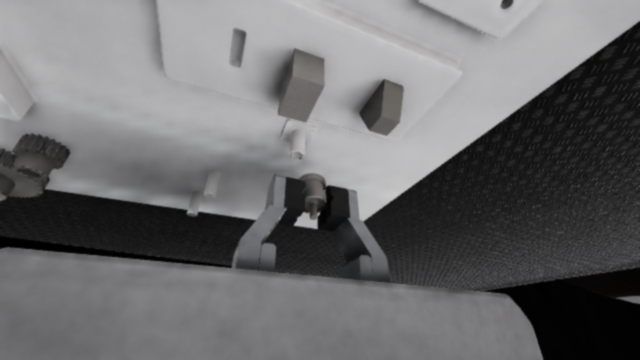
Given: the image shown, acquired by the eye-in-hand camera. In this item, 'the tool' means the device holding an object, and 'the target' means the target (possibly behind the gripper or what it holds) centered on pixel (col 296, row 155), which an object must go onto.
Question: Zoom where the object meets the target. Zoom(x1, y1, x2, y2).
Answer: zoom(270, 120, 380, 230)
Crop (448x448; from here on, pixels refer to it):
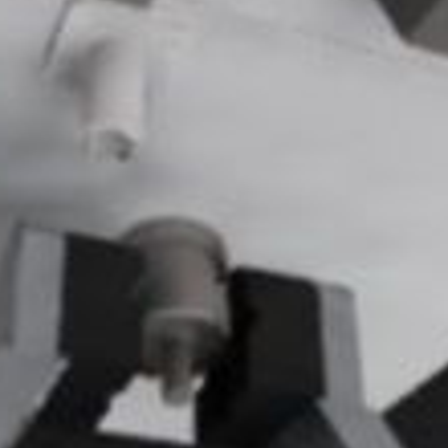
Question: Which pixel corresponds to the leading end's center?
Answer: (167, 255)
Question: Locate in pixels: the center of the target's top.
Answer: (109, 144)
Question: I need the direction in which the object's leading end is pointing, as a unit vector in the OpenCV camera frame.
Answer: [-0.07, -0.72, 0.69]
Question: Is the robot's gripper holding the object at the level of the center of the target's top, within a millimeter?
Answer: no
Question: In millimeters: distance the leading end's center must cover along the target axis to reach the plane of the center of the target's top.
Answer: 17.1 mm
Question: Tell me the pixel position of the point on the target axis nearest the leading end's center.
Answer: (103, 254)
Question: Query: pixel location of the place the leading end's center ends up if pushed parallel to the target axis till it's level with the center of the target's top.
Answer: (170, 145)
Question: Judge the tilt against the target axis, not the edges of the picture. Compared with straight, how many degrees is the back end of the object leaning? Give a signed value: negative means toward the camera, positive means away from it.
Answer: -13°
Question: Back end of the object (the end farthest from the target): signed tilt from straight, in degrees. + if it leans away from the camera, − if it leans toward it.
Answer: -13°
